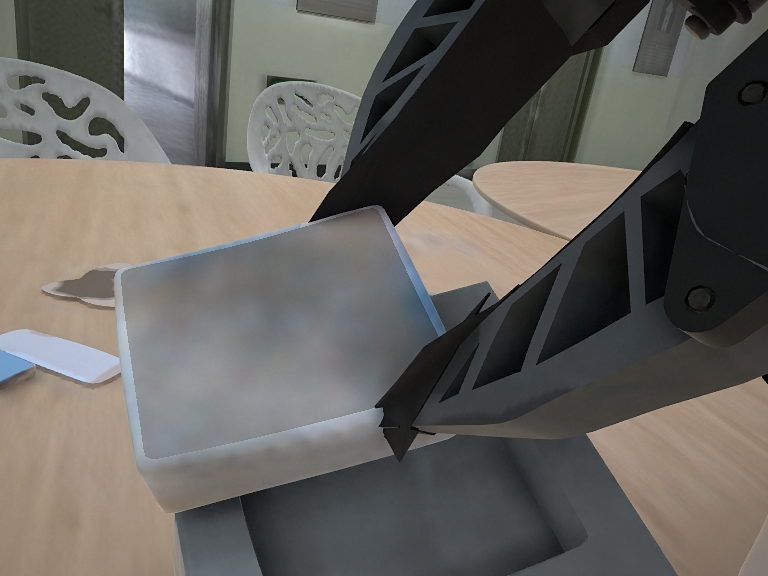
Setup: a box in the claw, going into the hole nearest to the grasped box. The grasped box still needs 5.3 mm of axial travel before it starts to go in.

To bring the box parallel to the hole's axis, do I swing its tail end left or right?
Right

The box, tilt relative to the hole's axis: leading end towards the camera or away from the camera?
Towards

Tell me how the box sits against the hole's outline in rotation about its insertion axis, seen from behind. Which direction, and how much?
Clockwise, 4 degrees

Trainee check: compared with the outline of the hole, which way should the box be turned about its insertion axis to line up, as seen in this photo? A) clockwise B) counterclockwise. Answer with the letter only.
B

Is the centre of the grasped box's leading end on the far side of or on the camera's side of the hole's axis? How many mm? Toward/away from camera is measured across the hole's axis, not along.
Far side, 19.6 mm

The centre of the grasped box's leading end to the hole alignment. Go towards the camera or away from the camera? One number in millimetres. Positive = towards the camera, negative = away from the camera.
+19.6
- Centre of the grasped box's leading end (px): (289, 381)
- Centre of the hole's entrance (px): (396, 474)
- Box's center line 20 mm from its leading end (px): (276, 325)
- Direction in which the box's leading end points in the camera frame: [0.02, 0.68, 0.73]
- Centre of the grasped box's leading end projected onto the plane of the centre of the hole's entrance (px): (290, 393)
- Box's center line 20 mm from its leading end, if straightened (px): (284, 328)
